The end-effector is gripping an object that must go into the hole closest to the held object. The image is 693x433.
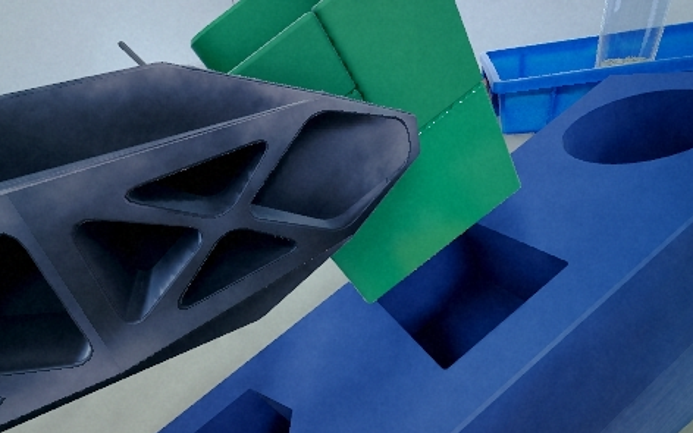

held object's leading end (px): (401, 212)
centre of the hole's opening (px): (452, 277)
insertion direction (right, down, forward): [0.48, 0.72, 0.50]
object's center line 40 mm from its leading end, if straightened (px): (293, 4)
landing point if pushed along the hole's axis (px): (439, 286)
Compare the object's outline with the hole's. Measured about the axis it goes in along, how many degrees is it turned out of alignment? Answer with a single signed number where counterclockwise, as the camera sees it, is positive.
-5.5 degrees
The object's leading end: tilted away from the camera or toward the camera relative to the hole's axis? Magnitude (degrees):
away, 1.0°
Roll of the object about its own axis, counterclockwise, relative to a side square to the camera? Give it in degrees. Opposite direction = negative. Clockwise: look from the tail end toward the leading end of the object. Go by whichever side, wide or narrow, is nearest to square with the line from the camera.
12.4
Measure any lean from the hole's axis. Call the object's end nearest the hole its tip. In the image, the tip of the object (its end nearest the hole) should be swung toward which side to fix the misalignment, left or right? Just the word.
left
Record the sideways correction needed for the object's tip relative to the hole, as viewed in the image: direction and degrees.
Left, 3.4°
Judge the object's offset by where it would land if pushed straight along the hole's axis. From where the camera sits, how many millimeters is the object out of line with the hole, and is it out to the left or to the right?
3.5 mm, to the left
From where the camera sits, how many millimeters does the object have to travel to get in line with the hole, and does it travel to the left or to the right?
3.5 mm, to the right
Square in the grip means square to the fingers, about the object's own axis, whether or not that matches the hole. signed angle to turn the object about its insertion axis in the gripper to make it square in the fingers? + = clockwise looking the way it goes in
-6.0°
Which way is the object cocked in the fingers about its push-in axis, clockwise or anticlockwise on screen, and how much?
clockwise, 6.0°
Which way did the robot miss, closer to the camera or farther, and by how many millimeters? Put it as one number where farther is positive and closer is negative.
-0.9 mm
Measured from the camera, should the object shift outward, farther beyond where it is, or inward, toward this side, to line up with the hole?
Outward
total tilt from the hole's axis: 3.6°
